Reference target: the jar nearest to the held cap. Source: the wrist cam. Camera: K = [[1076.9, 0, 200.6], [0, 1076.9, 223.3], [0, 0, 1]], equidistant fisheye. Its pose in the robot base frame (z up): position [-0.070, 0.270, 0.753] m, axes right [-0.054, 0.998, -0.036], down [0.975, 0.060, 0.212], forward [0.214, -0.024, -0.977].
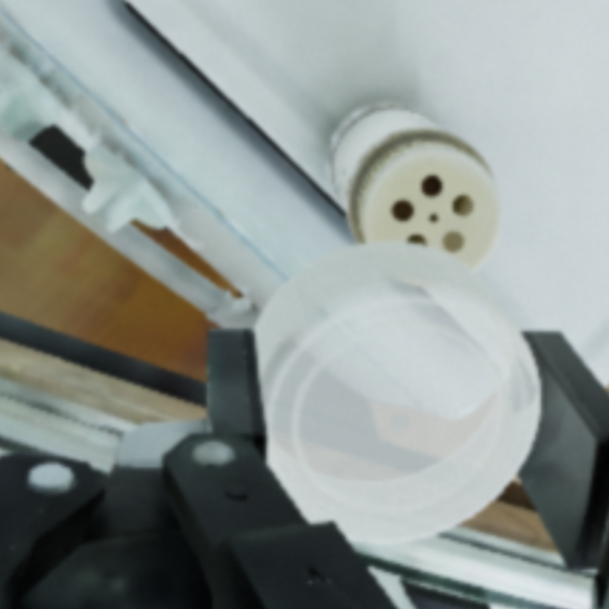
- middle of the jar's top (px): [434, 218]
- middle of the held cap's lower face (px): [379, 370]
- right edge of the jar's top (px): [504, 219]
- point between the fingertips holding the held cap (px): [380, 377]
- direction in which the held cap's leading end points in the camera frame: [-0.01, -0.31, 0.95]
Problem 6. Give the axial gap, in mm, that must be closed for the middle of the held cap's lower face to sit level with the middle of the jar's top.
Can't tell exactly at this size: roughly 108 to 138 mm. A closer look would settle it.
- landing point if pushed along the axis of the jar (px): [323, 214]
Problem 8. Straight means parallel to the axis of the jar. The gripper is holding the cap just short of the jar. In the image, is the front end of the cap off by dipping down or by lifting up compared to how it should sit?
up
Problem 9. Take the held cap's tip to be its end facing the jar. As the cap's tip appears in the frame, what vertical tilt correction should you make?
Tip tilted down
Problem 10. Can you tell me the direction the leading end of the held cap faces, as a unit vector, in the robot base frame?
[-0.09, -0.06, -0.99]
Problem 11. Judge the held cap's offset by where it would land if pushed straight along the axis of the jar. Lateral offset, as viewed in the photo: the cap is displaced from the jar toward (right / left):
Left
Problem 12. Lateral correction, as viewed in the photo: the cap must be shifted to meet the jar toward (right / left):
Right
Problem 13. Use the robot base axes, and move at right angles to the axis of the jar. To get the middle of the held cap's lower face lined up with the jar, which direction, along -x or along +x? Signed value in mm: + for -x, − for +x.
0.8
